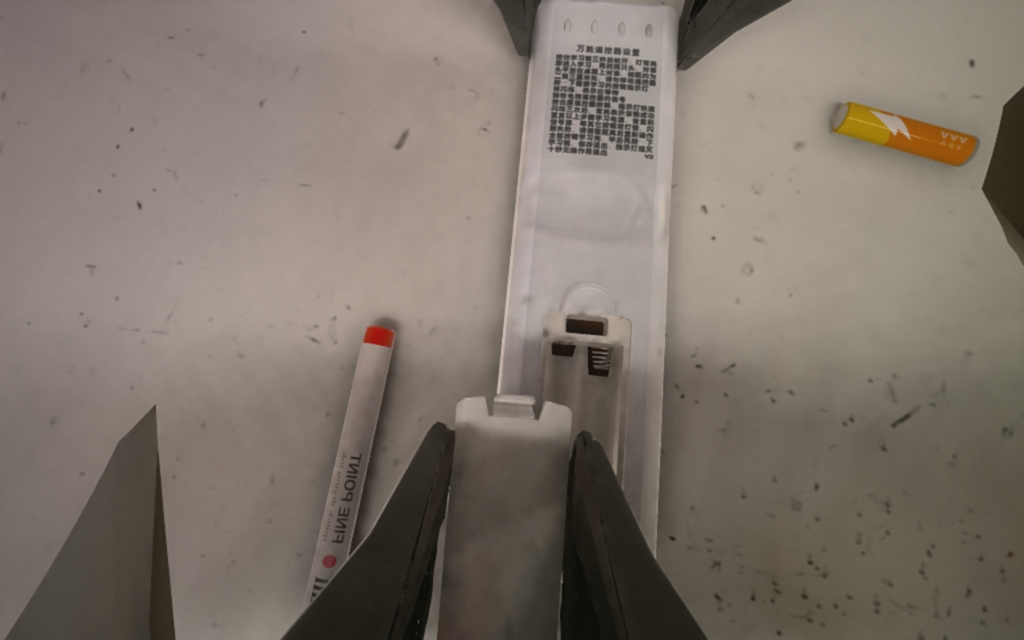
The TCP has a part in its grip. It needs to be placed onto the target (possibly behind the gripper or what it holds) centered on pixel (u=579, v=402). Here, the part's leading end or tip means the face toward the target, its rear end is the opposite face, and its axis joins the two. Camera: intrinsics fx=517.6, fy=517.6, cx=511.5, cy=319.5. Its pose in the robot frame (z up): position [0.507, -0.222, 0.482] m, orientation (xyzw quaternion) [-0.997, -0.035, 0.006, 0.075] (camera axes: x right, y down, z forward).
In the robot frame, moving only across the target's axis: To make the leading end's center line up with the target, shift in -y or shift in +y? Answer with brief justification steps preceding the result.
Move right ≈ 18.5 mm, along [1.00, 0.07, 0.00]
Move down in the image ≈ -0.2 mm, along [0.07, -1.00, 0.00]
y: 18.5 × 0.07 + -0.2 × -1.0 = 1.5 mm
So: +y
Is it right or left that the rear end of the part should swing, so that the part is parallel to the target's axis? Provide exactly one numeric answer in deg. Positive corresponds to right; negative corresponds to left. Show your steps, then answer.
Leading end at [512, 403]
10 mm back along its center line: [515, 407]
If it were straight, that would be at [512, 404]
The difference has a component of 2.9 px right
At about 4.68 px/mm, that's 2.9 / 4.68 = 0.6 mm
Its rear end leans asin(0.6 / 10) = 3° that way, so its leading end points left
So: -3
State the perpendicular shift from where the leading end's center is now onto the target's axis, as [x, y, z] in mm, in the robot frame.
[18.5, 1.5, 0.0]
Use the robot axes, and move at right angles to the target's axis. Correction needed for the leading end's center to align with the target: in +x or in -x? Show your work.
Move right ≈ 18.5 mm, along [1.00, 0.07, 0.00]
Move down in the image ≈ -0.2 mm, along [0.07, -1.00, 0.00]
x: 18.5 × 1.0 + -0.2 × 0.07 = 18.5 mm
So: +x
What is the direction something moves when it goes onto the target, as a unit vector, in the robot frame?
[0.00, 0.00, -1.00]
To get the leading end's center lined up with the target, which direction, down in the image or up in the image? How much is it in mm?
Up, 0.2 mm
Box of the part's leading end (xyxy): [493, 397, 531, 410]
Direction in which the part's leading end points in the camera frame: [-0.05, 0.07, 1.00]
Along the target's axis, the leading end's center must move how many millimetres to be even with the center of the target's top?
Can't tell exactly from nearly end-on: probably 16 to 32 mm. A look from the side would settle it.
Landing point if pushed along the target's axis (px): [513, 402]
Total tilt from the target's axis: 6°
